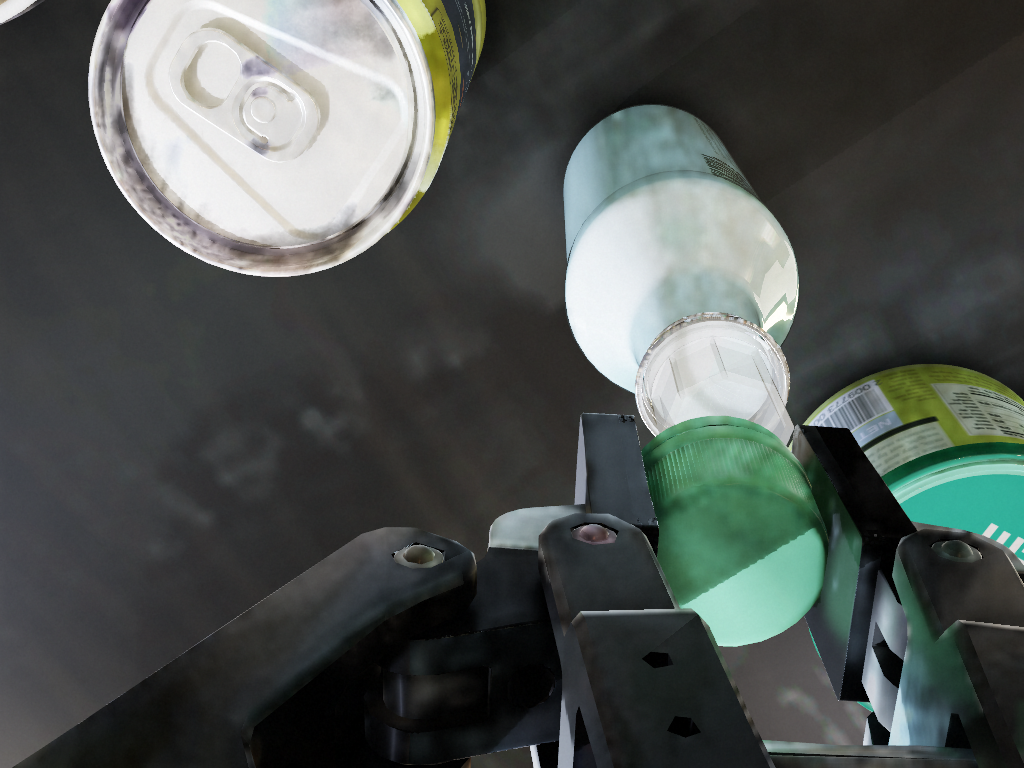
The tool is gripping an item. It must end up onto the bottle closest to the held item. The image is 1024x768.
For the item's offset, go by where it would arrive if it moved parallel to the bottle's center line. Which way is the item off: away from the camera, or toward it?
toward
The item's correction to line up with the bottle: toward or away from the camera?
Away
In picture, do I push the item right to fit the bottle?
Yes
